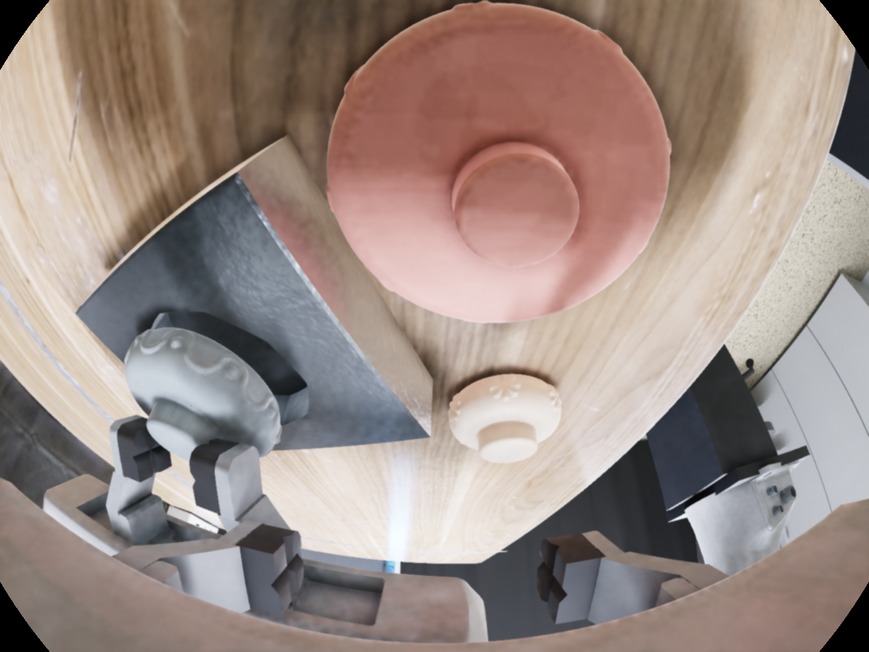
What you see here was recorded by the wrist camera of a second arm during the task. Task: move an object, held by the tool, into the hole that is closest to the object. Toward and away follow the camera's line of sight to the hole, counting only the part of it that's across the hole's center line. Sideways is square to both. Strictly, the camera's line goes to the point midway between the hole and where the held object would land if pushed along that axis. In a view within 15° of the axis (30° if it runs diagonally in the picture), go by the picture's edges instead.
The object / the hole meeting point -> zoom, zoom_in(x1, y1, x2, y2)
zoom_in(60, 210, 390, 540)
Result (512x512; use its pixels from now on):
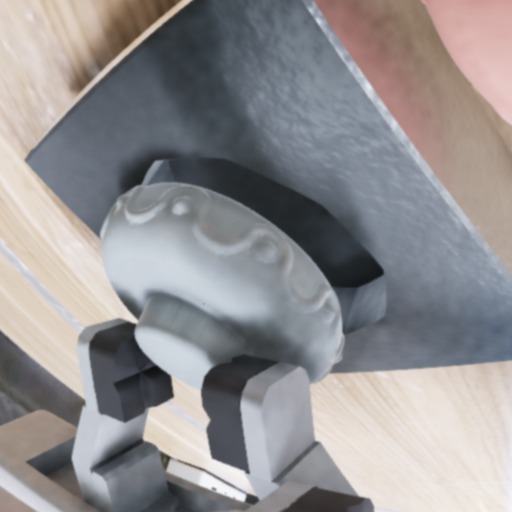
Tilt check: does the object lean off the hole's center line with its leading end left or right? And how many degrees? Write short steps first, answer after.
Leading end at (232, 268)
20 mm back along its center line: (196, 340)
If it were straight, that would be at (200, 343)
The difference has a component of 4.9 px left
At about 4.58 px/mm, that's 4.9 / 4.58 = 1.1 mm
Its rear end leans asin(1.1 / 20) = 3° that way, so its leading end points right
Answer: right, 3°
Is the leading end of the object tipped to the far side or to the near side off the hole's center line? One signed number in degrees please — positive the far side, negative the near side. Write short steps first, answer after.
If it were straight, the object would be seen about 65° from end-on
It's seen about 63° from end-on
Its rear end leans 65 - 63 = 2° to the near side, so its leading end points to the far side
Answer: 2
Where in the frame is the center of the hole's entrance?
(255, 261)
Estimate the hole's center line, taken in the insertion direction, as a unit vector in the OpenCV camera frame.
[0.03, -0.71, 0.71]
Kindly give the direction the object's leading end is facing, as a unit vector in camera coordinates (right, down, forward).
[0.04, -0.66, 0.75]
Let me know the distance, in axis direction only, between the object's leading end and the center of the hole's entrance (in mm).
3.2 mm
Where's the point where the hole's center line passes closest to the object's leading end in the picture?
(250, 272)
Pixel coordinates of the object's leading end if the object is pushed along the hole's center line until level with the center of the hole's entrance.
(237, 257)
